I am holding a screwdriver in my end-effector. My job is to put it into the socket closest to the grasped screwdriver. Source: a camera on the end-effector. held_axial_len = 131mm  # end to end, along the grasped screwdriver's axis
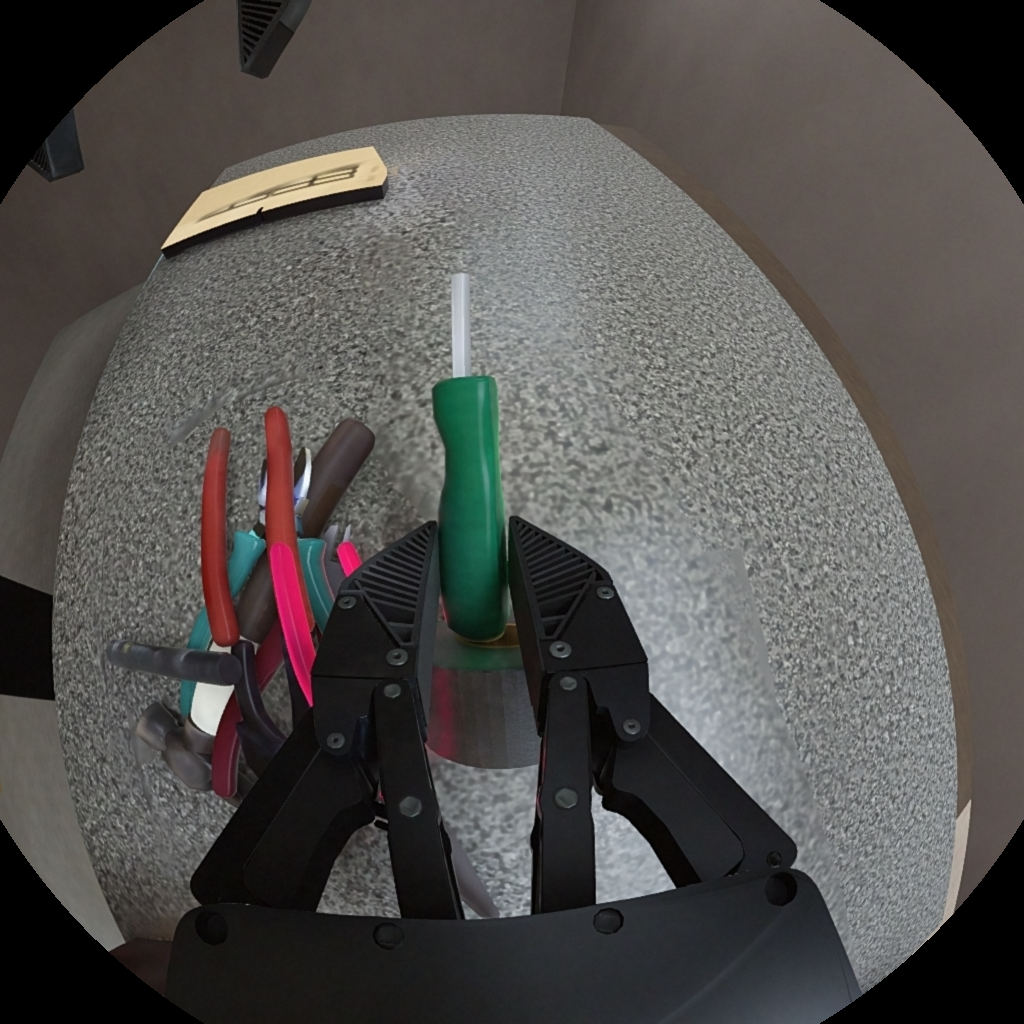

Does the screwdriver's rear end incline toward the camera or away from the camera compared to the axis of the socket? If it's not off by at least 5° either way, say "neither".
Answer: Toward
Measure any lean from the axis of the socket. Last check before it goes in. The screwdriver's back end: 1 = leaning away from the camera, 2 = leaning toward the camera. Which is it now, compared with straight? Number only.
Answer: 2
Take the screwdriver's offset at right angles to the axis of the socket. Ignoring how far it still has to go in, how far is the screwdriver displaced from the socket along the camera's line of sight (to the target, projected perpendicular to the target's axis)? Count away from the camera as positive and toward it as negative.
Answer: -4.4 mm
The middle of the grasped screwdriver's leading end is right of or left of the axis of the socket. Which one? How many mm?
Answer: Left, 7.1 mm
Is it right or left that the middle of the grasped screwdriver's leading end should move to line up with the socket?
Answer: Right
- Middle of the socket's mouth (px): (499, 634)
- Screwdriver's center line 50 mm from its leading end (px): (472, 509)
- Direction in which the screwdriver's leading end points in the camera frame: [0.04, 0.97, 0.25]
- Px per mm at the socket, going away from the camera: 0.8
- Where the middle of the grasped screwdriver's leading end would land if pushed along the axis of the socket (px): (482, 639)
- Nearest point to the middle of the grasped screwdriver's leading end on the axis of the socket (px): (499, 630)
